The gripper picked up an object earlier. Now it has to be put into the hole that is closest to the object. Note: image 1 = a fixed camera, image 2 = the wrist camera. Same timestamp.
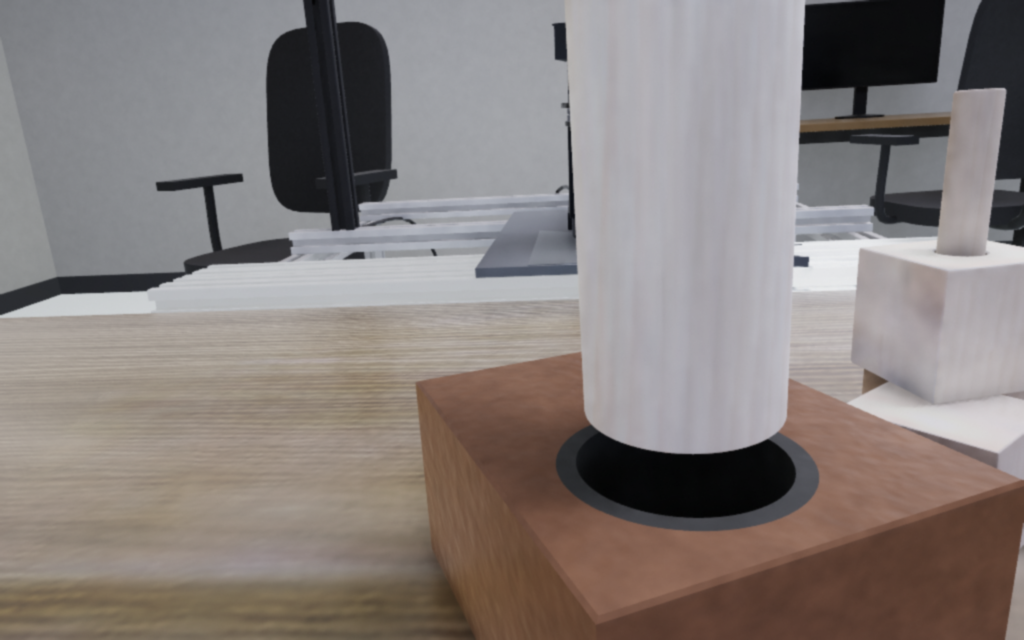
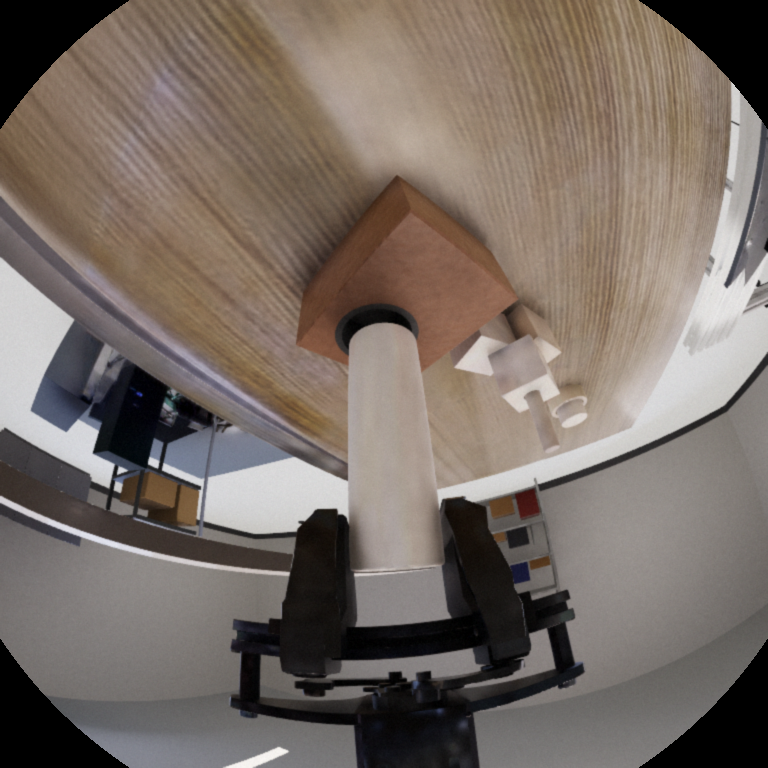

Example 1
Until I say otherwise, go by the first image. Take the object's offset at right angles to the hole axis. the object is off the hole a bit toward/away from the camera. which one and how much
away, 2.1 mm

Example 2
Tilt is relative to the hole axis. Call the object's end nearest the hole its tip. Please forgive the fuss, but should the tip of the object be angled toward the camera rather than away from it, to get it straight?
Yes

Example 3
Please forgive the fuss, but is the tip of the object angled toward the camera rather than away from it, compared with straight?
No

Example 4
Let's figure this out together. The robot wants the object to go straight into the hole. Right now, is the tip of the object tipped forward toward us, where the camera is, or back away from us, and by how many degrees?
Back away from us, 2 degrees.
